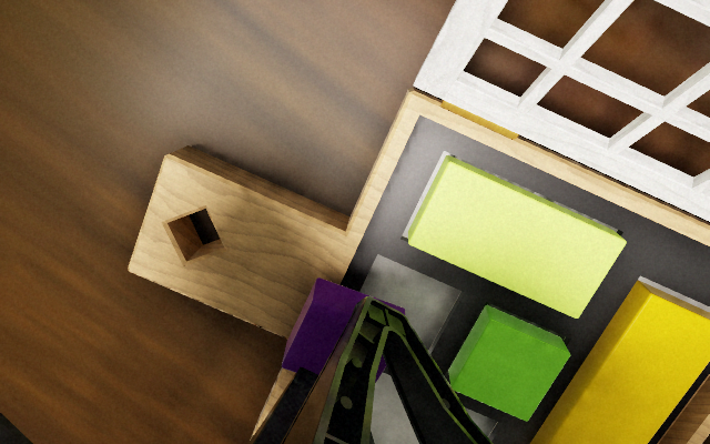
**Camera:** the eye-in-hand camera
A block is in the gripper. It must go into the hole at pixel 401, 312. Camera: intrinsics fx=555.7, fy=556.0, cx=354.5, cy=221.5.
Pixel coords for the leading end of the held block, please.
(344, 324)

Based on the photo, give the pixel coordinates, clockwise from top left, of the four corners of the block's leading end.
(317, 275), (406, 307), (369, 369), (286, 341)

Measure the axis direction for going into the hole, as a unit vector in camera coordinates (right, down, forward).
[0.08, -0.29, 0.95]

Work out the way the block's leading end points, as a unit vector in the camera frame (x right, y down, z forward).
[0.06, -0.52, 0.85]

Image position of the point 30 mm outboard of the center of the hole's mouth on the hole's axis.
(401, 363)

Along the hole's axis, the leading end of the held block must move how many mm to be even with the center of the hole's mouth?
14 mm

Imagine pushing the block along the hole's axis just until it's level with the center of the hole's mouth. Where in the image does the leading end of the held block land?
(348, 305)

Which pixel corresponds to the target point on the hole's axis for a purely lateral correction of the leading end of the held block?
(401, 333)

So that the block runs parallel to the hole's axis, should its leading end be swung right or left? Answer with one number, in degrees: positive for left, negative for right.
-2.3

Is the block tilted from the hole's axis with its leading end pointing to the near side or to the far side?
near side

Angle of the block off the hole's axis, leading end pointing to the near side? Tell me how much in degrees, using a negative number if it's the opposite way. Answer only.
14.1

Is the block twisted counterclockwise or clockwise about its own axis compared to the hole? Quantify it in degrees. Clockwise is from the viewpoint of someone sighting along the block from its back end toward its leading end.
counterclockwise, 0.3°
